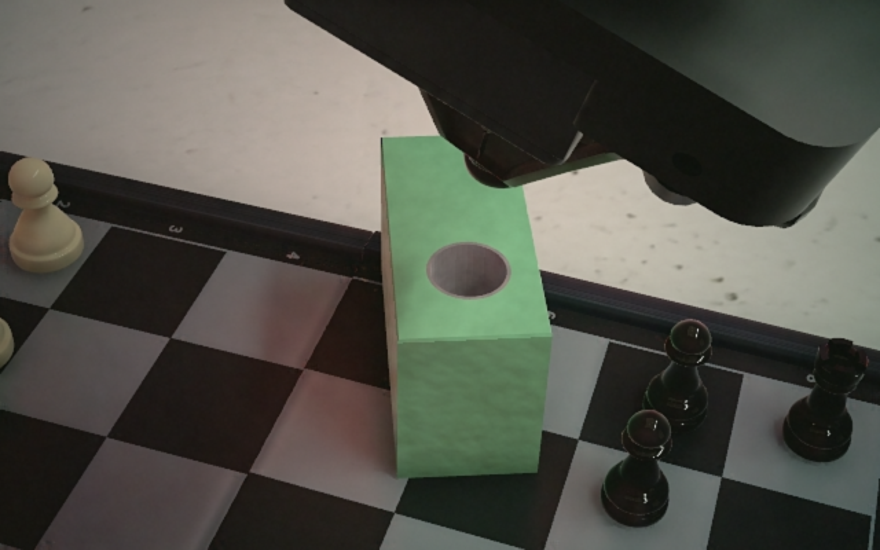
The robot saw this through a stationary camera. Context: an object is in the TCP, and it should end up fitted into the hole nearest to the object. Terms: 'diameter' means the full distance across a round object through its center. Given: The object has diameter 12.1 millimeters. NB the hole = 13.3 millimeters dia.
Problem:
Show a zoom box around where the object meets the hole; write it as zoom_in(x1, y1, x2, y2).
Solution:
zoom_in(360, 90, 710, 440)
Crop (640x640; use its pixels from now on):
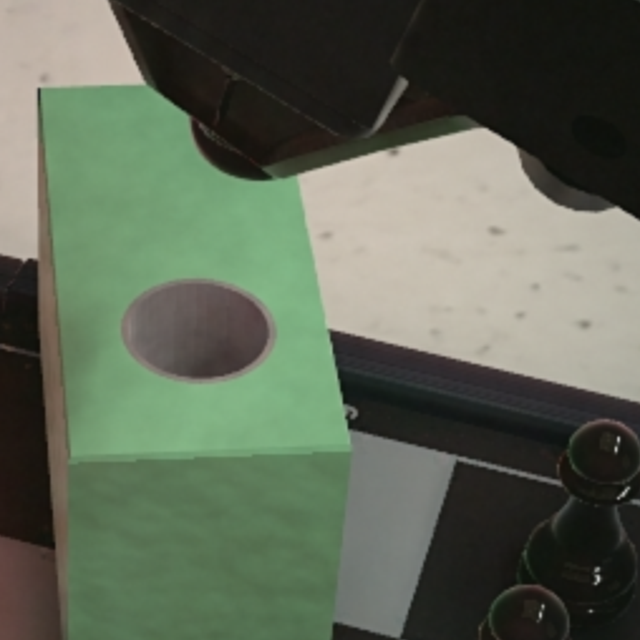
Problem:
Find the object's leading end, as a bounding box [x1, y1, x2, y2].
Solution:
[190, 70, 331, 183]
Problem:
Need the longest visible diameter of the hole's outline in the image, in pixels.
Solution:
141 px
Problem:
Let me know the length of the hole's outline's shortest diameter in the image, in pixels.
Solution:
95 px
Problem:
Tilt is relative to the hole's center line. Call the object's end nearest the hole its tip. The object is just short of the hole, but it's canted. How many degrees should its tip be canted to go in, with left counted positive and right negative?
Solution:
+3.4°
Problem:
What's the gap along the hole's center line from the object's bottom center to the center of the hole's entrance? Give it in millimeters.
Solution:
26.9 mm
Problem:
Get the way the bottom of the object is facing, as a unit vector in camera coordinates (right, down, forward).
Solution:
[0.05, 0.53, 0.85]
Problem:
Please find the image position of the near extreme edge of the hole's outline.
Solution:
(195, 378)
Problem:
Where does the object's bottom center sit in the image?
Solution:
(260, 126)
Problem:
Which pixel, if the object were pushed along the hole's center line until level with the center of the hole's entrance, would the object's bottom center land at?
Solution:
(245, 353)
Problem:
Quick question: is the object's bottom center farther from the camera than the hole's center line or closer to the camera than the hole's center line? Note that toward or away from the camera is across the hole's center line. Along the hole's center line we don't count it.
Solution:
Closer
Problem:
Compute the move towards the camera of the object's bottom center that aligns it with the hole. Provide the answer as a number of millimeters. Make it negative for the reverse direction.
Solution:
-2.8
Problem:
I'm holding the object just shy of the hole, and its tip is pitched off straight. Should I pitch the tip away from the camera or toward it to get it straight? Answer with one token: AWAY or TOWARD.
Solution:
TOWARD
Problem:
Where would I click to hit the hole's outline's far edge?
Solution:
(201, 283)
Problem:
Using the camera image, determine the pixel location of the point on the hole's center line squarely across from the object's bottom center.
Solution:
(209, 103)
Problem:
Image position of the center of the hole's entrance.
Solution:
(198, 329)
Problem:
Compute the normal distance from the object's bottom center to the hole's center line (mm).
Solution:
5.3 mm
